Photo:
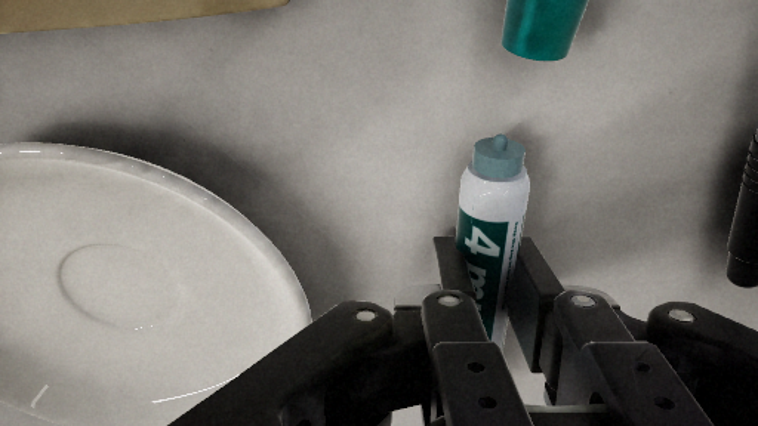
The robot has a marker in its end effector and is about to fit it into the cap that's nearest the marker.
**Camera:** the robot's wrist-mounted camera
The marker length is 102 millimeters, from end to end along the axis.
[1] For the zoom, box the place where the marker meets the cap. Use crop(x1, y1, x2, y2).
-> crop(430, 0, 740, 310)
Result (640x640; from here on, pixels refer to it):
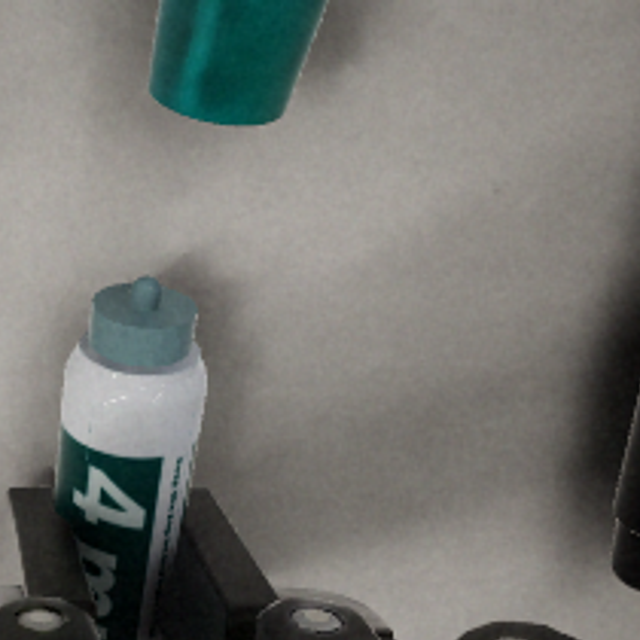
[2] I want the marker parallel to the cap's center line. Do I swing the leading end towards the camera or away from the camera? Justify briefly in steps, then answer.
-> Leading end at (148, 276)
50 mm back along its center line: (106, 603)
If it were straight, that would be at (73, 577)
The difference has a component of 19.0 px towards the camera
At about 4.85 px/mm, that's 19.0 / 4.85 = 3.9 mm
Its rear end leans asin(3.9 / 50) = 4° that way, so its leading end points away from the camera
=> towards
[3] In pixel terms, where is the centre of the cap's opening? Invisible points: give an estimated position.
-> (216, 98)
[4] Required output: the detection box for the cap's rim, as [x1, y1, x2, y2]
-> [154, 73, 279, 124]
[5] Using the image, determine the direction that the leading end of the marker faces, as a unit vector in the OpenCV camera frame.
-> [0.01, -0.85, -0.53]
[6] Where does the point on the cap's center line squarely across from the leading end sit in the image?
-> (168, 280)
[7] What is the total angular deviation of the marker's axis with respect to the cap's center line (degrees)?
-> 8 degrees
